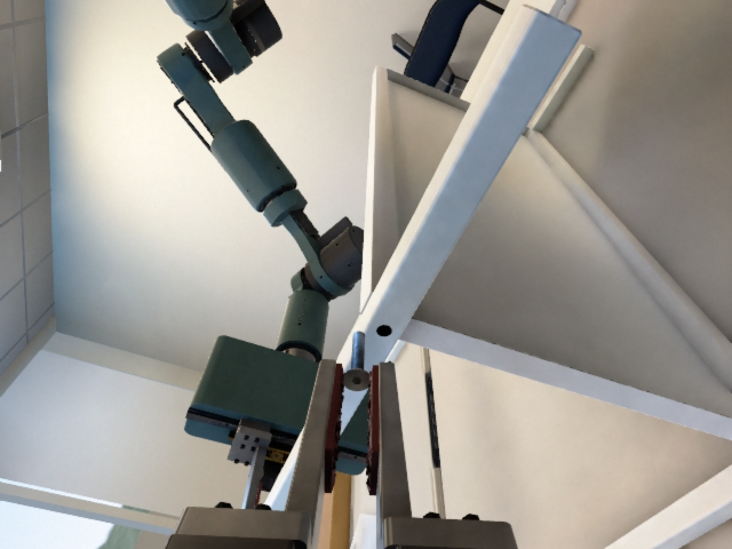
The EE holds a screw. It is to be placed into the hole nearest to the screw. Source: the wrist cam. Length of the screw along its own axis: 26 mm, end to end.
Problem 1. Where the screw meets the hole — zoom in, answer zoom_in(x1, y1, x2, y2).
zoom_in(320, 290, 440, 410)
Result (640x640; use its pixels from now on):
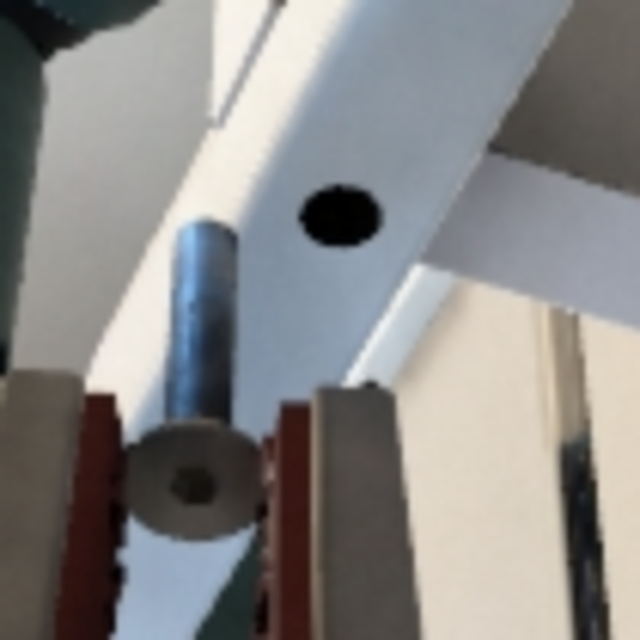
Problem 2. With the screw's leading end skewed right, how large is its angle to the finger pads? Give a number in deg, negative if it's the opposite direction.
-0.5
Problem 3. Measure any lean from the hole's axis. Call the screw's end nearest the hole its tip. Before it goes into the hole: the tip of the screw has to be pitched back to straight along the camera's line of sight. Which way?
Toward the lens
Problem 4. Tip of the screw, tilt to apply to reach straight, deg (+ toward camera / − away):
4.3°
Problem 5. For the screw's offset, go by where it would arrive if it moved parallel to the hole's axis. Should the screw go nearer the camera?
No
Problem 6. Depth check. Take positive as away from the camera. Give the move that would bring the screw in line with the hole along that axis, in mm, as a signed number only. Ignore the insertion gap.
+2.1
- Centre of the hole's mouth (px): [341, 216]
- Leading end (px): [206, 238]
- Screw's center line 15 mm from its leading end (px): [200, 375]
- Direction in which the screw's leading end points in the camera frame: [0.02, -0.51, 0.86]
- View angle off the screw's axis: 37.9°
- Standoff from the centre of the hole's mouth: 5.1 mm
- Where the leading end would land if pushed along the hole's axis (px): [208, 192]
